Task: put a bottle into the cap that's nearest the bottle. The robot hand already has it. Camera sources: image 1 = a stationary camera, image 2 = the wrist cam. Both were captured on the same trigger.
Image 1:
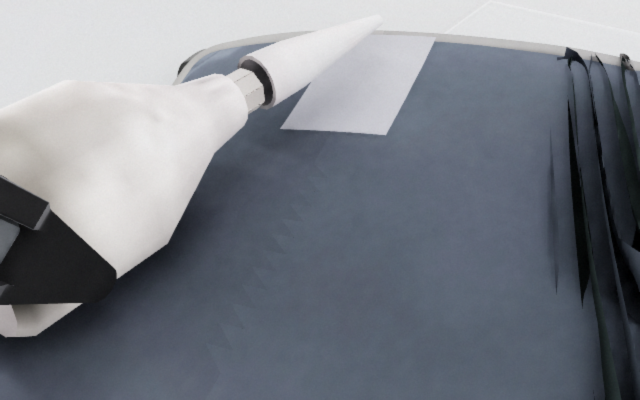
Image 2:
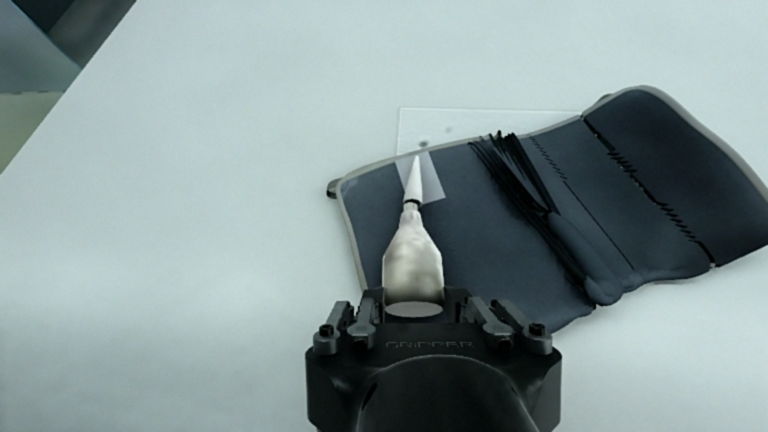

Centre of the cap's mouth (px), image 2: [412, 203]
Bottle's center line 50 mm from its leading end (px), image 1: [99, 174]
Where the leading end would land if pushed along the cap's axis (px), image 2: [410, 204]
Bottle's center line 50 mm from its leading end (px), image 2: [412, 262]
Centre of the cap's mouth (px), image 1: [256, 82]

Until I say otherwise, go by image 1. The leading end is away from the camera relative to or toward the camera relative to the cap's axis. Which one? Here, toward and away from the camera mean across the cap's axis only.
Away

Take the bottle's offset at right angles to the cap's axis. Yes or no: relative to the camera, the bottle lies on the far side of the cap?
Yes
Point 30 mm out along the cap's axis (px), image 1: [165, 129]

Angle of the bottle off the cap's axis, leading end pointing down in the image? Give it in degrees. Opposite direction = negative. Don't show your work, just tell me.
-2

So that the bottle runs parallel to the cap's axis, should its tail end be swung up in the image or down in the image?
Up

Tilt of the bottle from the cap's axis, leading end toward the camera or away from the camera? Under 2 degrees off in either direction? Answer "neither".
Away

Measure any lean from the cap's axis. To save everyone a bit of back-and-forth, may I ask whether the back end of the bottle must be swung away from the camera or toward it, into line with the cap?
Away

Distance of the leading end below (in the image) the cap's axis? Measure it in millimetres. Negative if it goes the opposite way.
0.5
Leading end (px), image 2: [410, 206]
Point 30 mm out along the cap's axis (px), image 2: [409, 236]
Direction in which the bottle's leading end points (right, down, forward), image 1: [0.62, -0.49, 0.61]
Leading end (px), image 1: [249, 88]
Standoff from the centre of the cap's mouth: 1.5 mm
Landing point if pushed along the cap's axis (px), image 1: [253, 86]

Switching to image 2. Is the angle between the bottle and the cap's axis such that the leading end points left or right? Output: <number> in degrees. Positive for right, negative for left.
-6

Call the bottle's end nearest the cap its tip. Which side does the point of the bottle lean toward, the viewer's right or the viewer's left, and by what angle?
The viewer's left, 6°
